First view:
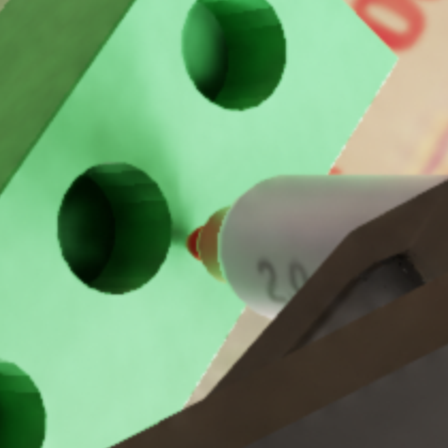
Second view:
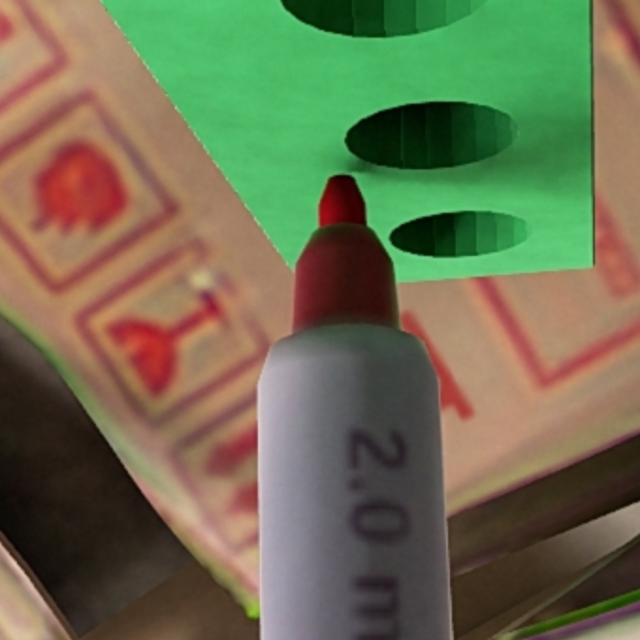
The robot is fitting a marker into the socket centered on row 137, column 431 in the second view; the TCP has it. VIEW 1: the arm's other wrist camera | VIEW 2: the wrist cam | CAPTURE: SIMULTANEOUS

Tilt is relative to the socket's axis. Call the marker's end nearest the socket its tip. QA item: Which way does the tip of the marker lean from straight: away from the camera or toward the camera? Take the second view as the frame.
The tip leans 3.7° away from the camera.

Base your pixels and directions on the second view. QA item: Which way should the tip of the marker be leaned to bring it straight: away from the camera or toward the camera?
The tip should be leaned 3.7° toward the camera.

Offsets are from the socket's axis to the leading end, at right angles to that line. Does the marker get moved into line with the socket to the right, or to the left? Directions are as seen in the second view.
right

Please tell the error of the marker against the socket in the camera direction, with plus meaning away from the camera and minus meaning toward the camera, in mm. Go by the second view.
+5.7 mm
